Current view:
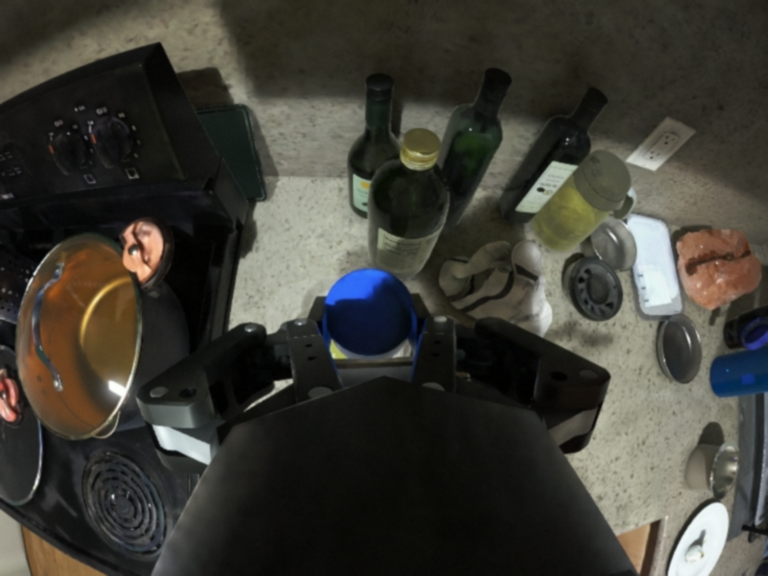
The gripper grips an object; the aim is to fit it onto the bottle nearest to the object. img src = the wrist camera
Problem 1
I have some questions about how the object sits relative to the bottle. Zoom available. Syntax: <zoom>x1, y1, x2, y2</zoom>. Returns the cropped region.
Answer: <zoom>240, 240, 500, 500</zoom>
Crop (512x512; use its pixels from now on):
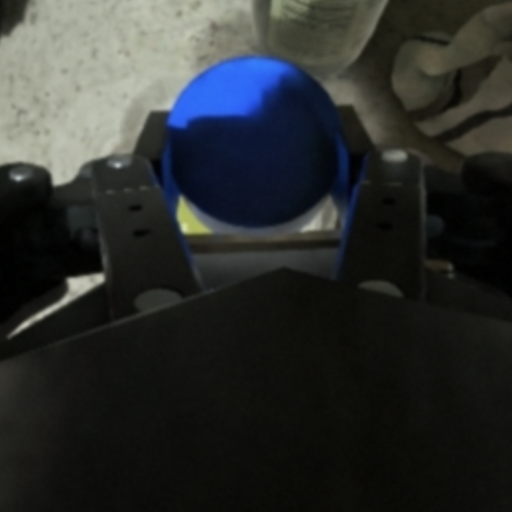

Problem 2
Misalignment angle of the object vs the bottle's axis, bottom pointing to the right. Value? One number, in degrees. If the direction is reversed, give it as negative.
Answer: 0.7

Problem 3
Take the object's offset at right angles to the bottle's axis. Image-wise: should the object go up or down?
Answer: Up

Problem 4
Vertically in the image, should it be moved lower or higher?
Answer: Higher

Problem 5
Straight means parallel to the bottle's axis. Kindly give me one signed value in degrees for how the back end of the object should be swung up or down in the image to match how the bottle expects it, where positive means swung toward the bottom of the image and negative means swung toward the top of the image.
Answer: +4.0°

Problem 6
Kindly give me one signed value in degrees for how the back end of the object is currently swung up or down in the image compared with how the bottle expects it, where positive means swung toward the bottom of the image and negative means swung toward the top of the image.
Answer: -4.0°

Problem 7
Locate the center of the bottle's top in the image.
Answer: (177, 132)

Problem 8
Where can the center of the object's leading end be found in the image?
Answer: (255, 167)

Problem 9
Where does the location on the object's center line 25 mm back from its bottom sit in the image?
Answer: (255, 139)

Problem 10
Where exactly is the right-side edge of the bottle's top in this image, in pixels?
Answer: (237, 133)

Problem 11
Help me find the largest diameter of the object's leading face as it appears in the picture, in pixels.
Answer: 157 px

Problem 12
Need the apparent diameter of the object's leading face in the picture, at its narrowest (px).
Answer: 150 px

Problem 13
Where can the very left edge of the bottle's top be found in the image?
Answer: (118, 131)

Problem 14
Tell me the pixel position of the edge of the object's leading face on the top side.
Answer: (256, 93)

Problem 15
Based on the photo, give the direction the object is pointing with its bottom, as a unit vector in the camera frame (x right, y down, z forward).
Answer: [-0.04, 0.36, 0.93]

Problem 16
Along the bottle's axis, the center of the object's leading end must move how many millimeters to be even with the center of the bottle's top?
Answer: 22 mm

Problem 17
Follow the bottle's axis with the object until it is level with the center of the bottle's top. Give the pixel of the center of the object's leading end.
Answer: (254, 181)
